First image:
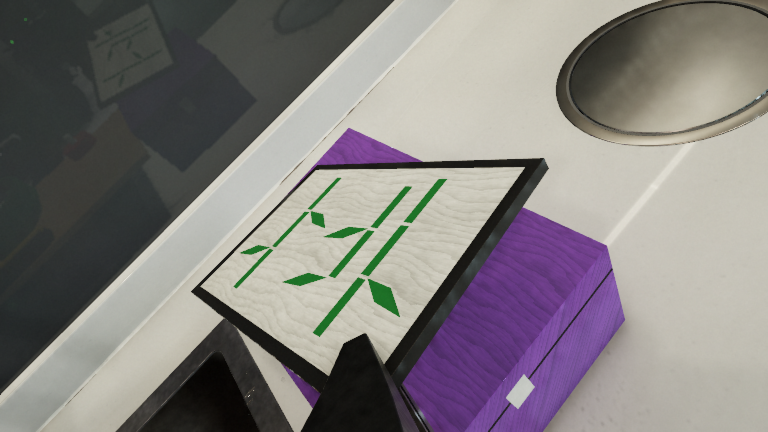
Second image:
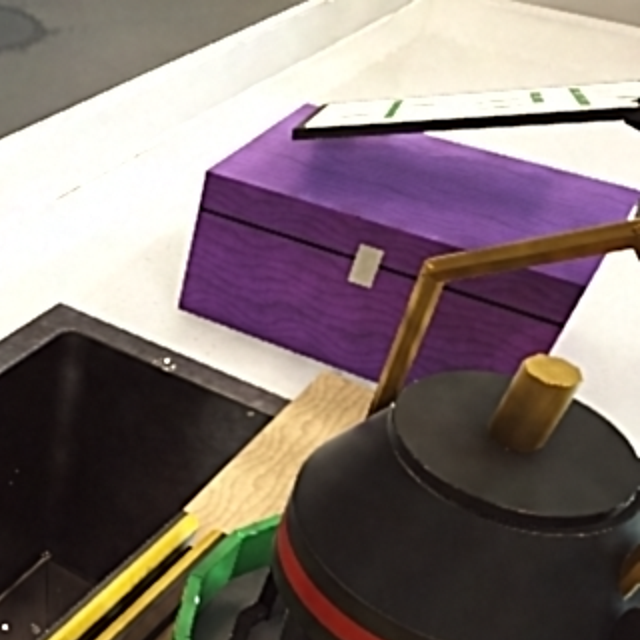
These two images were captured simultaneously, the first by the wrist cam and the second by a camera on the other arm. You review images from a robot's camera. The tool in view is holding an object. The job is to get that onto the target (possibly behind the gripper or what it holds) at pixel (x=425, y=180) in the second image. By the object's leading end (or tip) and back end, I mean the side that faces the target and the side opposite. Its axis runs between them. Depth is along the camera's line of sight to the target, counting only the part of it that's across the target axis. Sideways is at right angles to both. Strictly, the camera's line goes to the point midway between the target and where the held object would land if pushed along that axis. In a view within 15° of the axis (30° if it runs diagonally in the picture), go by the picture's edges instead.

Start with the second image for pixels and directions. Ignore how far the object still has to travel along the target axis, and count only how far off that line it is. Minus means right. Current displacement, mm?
-15.6 mm

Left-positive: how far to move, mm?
15.6 mm

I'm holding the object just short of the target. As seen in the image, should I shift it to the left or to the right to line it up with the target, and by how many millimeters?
To the left, 15.6 mm

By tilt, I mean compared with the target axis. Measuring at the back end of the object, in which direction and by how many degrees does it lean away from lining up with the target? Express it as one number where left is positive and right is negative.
+13°

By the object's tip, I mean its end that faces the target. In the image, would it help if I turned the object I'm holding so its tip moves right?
No

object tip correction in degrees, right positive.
-13

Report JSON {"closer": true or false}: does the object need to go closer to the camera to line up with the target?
{"closer": false}

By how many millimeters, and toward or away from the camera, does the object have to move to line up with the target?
8.0 mm away from the camera.

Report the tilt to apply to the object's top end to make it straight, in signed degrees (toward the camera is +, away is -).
+10°
